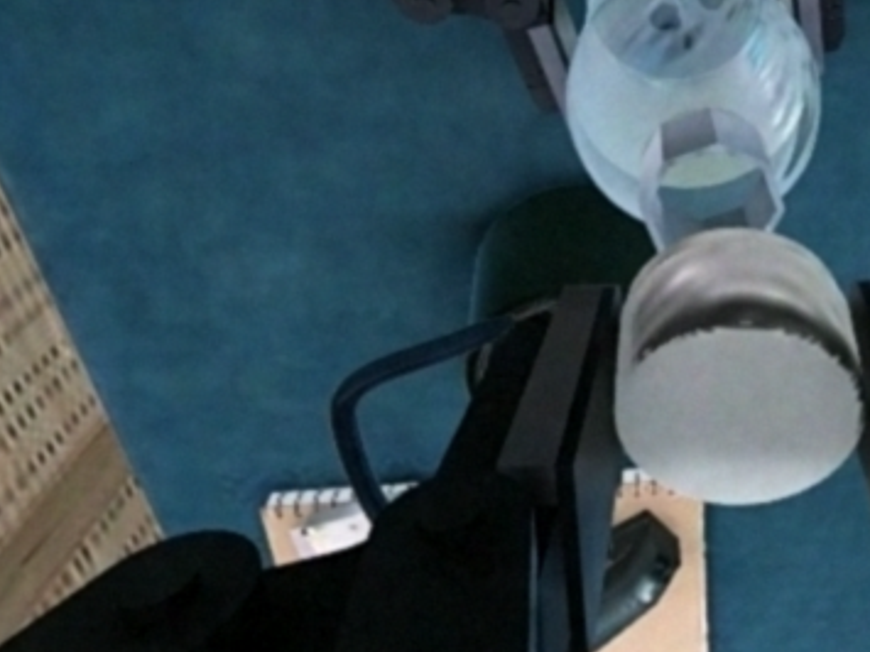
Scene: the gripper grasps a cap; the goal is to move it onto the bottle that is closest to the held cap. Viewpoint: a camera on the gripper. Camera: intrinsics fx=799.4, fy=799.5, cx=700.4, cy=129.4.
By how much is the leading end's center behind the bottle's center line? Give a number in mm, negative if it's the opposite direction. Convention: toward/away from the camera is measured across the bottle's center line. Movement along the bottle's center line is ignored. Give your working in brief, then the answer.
Leading end at [733, 316], bottle at [712, 209]
Gap along the axis ≈ 31.5 mm
Pushed straight on, it lands at [713, 201]
Its miss has a component of 7.7 px toward the viewer
Scale that way ≈ 4.93 px/mm
Offset = 7.7 / 4.93 = 1.6 mm
So: -1.6
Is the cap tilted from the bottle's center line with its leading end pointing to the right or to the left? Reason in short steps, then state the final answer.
Leading end at [733, 316]
10 mm back along its center line: [737, 368]
If it were straight, that would be at [741, 366]
The difference has a component of 4.8 px to the left
At about 7.85 px/mm, that's 4.8 / 7.85 = 0.6 mm
Its back end leans asin(0.6 / 10) = 3° that way, so its leading end points to the right
So: right
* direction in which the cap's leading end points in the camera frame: [-0.02, -0.45, 0.89]
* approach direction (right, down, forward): [-0.07, -0.43, 0.90]
